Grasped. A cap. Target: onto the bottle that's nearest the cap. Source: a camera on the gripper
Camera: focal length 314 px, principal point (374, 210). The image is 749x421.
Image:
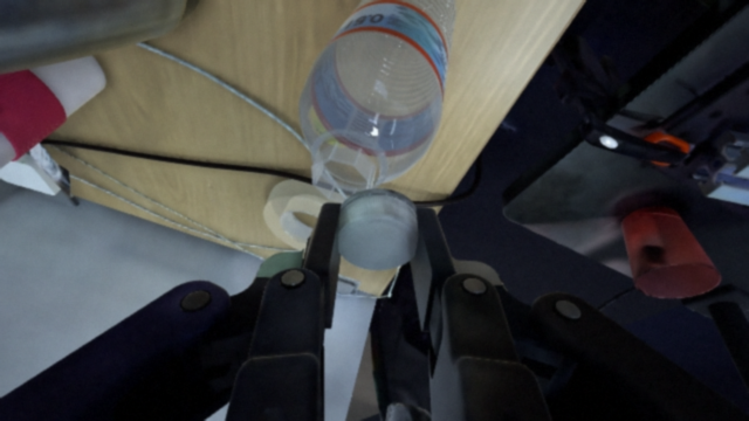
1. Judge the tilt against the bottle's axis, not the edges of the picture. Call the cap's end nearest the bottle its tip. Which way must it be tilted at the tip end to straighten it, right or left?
right
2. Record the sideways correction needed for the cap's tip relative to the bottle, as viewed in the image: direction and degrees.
Right, 10.3°
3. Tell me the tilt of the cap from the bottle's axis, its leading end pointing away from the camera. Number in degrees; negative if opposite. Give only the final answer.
10.3
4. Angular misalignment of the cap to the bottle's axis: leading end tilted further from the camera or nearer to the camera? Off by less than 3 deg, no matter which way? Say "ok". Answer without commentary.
further
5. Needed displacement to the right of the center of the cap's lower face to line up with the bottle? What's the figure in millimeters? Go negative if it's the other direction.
-17.0
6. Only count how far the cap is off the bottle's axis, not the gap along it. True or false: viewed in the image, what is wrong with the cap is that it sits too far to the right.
True
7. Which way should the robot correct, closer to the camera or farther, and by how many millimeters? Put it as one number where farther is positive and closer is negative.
-2.3 mm
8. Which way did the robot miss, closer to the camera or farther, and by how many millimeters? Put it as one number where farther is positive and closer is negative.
+2.3 mm
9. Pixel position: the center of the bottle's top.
(340, 182)
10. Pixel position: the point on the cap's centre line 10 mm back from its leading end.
(378, 240)
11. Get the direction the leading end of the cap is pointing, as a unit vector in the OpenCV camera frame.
[0.00, -0.67, 0.74]
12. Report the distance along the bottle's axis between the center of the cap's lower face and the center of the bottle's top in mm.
8.9 mm
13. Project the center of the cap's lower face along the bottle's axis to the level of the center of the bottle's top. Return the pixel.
(382, 201)
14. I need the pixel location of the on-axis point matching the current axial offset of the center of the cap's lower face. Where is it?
(333, 200)
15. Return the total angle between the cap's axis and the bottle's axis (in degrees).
14.5 deg
